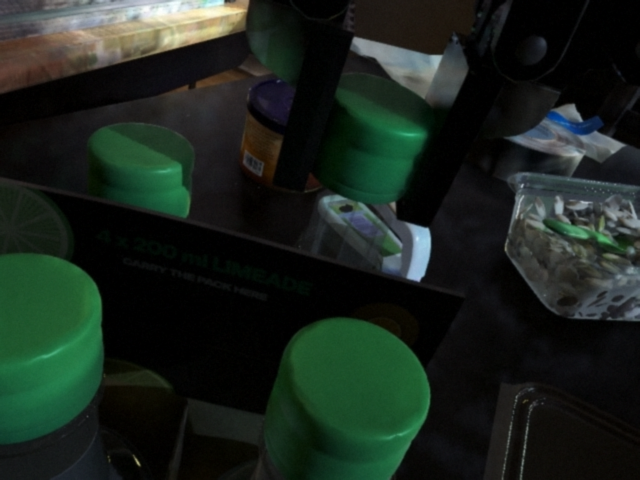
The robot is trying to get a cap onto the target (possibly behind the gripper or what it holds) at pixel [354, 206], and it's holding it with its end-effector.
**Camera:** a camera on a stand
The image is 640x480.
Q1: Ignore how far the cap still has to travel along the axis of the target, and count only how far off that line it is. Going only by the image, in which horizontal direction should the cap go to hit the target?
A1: Rightward
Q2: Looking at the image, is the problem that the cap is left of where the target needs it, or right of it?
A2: It's left of it.
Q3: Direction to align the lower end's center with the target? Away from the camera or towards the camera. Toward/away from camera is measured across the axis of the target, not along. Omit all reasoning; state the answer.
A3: Away
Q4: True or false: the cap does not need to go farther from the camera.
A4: False
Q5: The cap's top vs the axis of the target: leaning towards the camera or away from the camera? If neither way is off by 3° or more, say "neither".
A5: Towards
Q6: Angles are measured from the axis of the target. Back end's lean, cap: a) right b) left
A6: a
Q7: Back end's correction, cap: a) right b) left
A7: b
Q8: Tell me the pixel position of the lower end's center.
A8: (356, 170)
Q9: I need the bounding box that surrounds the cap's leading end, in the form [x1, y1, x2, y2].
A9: [304, 140, 406, 205]
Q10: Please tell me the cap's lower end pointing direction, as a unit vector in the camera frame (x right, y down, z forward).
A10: [-0.27, 0.72, 0.64]
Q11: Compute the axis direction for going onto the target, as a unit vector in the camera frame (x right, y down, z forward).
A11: [-0.23, 0.79, 0.57]
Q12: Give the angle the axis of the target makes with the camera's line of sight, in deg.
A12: 60.2
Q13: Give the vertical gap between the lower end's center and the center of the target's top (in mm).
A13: 13
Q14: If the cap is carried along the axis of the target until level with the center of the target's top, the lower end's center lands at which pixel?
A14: (342, 214)
